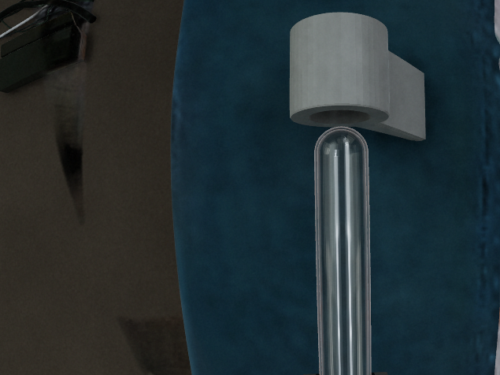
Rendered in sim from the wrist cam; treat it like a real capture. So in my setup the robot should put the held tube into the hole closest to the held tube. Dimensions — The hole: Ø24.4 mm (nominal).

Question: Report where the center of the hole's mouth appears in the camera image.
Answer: (339, 117)
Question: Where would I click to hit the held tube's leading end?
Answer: (340, 127)
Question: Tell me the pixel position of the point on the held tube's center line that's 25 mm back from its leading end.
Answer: (341, 191)
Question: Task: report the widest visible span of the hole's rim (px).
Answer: 63
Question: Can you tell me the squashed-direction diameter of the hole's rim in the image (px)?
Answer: 14
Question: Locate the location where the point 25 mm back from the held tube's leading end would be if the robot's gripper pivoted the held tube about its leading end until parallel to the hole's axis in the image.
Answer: (341, 192)
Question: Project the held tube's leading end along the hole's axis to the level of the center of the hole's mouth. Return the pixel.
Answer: (340, 112)
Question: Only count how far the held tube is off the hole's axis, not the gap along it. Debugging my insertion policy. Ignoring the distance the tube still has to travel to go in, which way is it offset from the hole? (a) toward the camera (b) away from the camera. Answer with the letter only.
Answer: a
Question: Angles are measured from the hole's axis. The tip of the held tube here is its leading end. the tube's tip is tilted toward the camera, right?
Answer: no
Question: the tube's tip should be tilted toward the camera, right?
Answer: yes
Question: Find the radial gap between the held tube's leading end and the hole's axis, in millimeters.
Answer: 8
